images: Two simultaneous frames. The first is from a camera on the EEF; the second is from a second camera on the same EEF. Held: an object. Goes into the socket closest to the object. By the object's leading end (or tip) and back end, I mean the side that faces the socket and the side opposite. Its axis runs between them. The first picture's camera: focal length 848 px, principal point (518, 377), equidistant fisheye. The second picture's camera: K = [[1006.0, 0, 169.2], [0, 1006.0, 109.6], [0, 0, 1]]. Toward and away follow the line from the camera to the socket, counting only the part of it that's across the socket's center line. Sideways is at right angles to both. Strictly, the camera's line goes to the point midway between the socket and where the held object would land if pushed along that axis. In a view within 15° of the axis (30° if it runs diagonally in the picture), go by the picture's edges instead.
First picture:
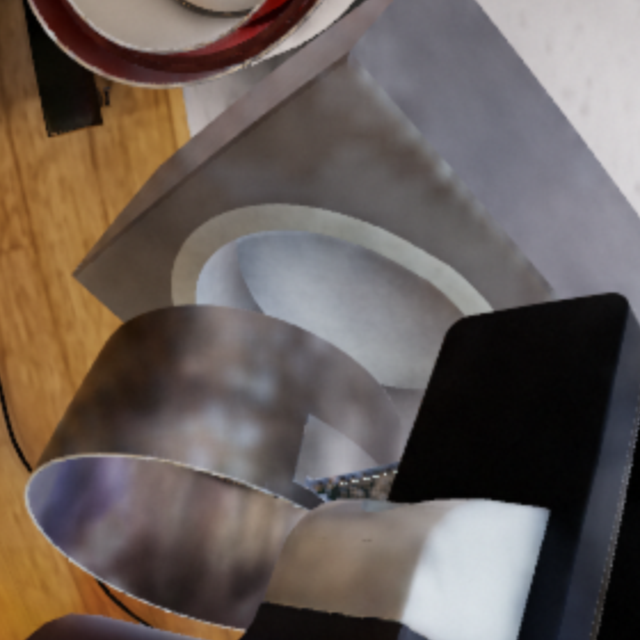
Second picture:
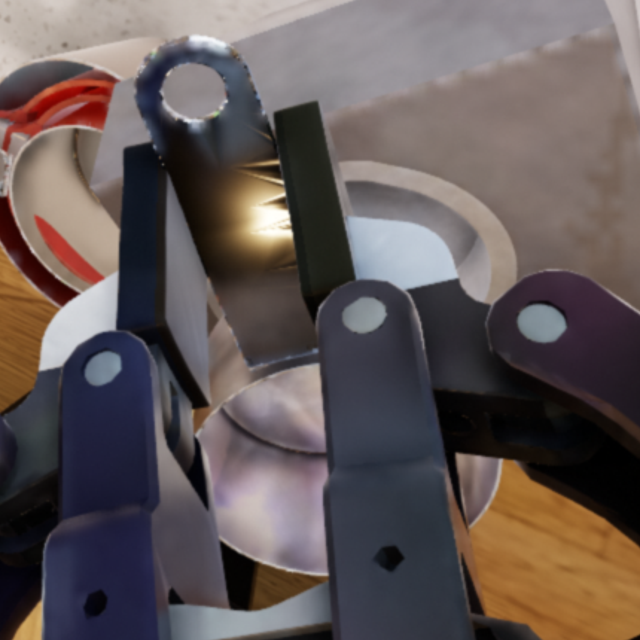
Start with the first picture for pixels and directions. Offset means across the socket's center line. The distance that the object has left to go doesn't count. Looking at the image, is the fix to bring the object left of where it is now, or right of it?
The fix is to bring it right.

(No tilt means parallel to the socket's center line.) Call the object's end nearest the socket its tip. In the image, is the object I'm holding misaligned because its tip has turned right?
No

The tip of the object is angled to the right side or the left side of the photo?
It is angled to the left side.
